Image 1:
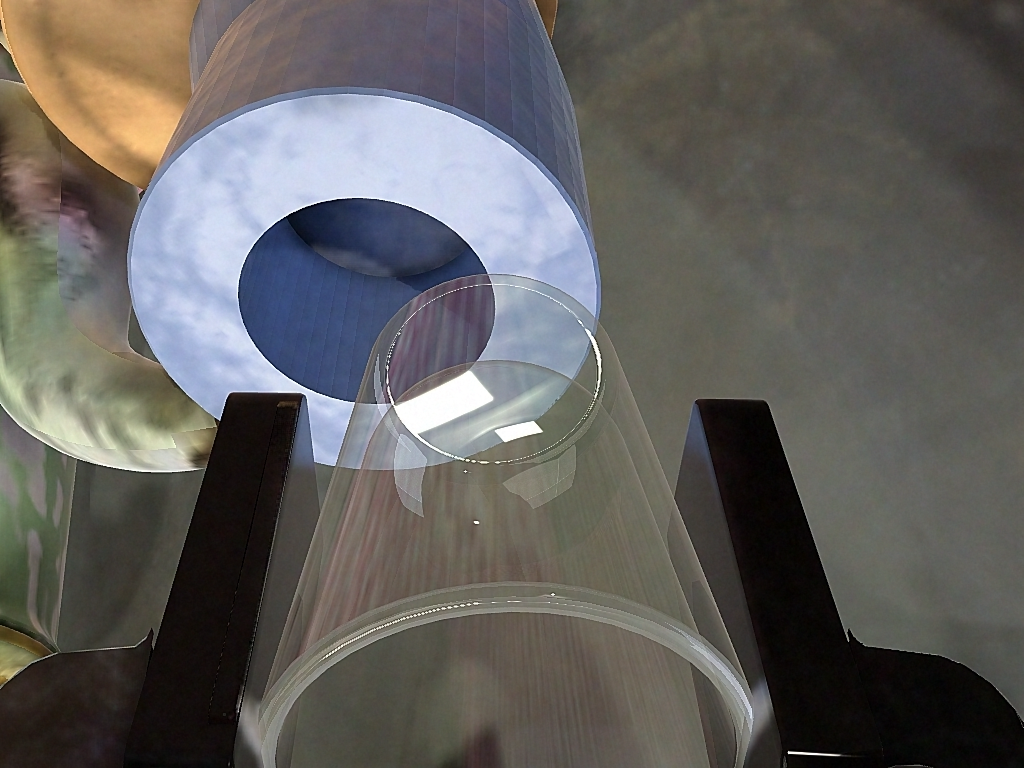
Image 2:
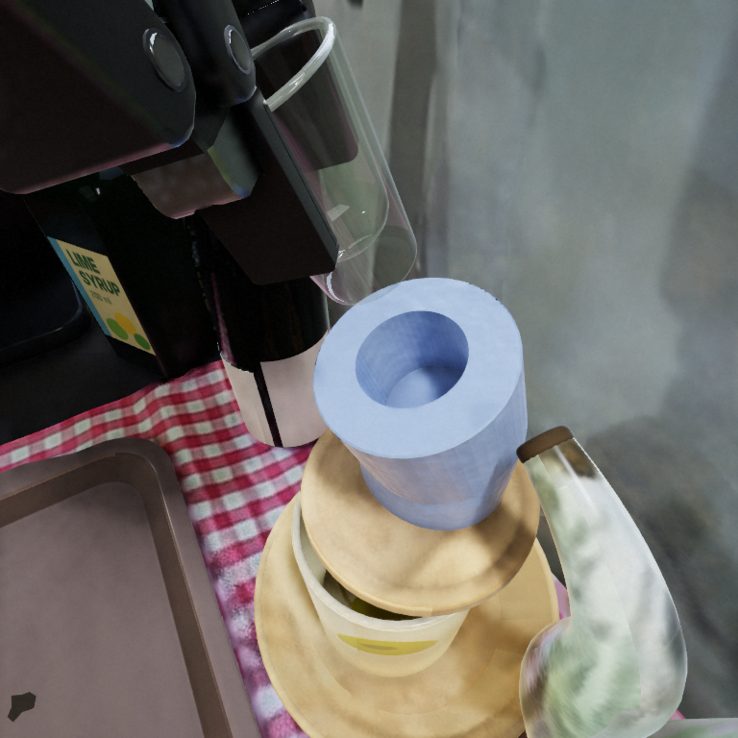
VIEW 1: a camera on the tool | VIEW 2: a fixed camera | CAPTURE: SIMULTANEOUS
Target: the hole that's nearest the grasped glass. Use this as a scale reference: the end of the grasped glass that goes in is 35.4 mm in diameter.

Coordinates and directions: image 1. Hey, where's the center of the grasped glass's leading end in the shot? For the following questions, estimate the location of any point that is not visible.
[492, 378]
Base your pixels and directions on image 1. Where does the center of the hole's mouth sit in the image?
[367, 309]
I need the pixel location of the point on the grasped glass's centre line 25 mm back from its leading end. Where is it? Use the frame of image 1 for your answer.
[497, 512]
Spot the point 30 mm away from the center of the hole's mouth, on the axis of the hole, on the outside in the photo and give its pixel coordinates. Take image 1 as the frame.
[346, 459]
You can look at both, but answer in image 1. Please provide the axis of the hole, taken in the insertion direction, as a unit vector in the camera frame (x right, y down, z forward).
[-0.02, -0.65, 0.76]
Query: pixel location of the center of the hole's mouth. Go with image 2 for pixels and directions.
[409, 356]
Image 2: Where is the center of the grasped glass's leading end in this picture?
[371, 267]
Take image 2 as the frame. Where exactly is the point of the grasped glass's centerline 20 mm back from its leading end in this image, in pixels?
[337, 215]
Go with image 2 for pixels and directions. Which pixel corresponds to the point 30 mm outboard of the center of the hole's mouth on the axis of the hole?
[381, 292]
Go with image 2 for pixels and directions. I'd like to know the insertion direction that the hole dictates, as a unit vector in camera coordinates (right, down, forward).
[0.32, 0.53, 0.79]
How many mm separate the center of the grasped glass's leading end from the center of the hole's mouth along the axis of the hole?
22.8 mm
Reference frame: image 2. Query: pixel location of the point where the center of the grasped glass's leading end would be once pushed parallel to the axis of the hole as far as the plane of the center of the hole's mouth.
[392, 315]
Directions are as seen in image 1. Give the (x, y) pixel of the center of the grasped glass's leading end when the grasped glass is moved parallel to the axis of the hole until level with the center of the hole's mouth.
[491, 271]
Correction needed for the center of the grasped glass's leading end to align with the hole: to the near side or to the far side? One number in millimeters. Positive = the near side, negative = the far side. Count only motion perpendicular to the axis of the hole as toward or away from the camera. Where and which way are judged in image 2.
+18.7
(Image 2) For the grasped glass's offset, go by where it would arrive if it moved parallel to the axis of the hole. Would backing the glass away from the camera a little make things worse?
Yes
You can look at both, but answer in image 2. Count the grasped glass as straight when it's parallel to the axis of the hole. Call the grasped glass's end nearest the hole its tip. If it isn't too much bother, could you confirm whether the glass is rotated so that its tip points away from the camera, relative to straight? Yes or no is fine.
No
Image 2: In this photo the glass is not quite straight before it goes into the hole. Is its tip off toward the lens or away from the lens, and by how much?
Toward the lens, 3°
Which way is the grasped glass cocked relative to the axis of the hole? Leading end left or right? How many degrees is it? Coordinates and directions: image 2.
right, 7°
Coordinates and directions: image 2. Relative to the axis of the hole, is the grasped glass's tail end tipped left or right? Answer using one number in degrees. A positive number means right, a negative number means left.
-7
